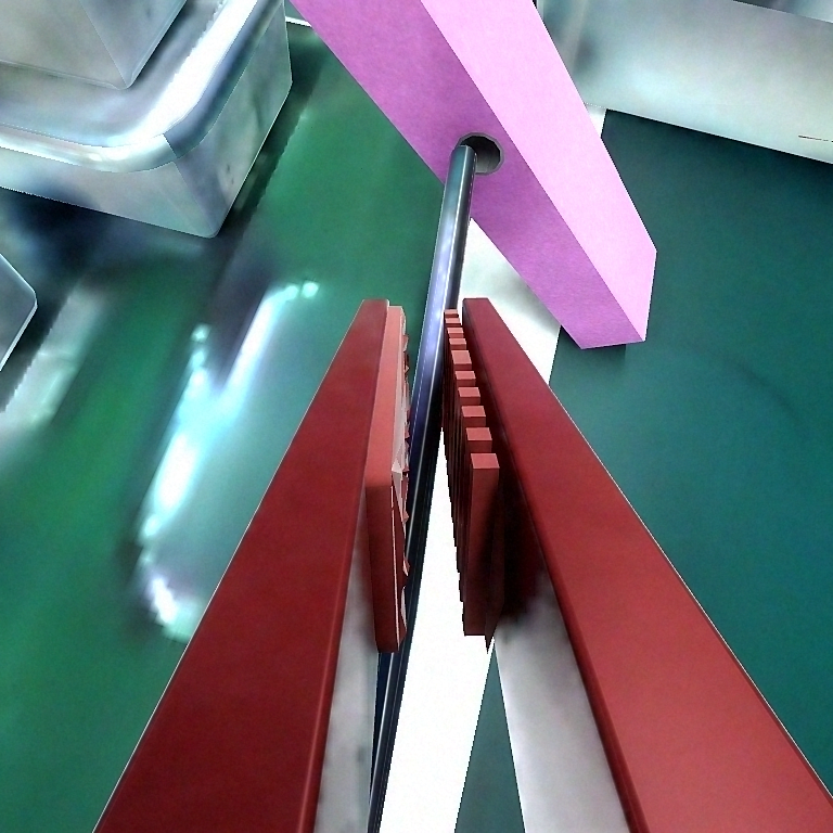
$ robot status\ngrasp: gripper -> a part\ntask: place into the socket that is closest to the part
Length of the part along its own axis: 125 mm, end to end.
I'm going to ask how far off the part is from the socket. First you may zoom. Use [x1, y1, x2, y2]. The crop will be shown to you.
[350, 80, 540, 270]
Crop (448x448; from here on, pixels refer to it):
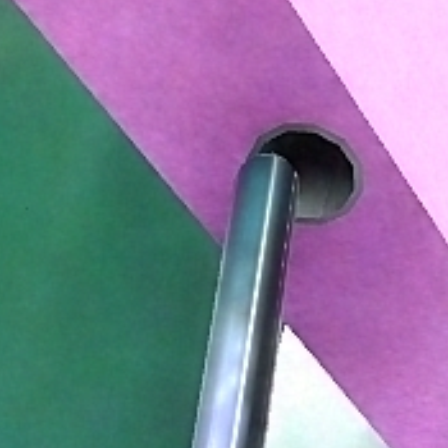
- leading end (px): (268, 172)
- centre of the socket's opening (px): (304, 176)
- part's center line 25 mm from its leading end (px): (234, 410)
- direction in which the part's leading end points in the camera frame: [0.14, -0.93, 0.33]
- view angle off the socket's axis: 43°
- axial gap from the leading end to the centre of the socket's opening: 2.2 mm
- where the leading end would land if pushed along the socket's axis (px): (274, 154)
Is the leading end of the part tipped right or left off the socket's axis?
left
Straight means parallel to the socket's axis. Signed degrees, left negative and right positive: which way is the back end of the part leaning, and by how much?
+7°
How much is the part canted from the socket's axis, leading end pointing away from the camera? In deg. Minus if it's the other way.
1
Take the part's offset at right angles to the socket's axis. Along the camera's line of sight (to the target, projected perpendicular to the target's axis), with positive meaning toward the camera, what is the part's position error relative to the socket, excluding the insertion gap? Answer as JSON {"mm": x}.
{"mm": 1.3}
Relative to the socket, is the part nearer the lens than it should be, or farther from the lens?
Nearer
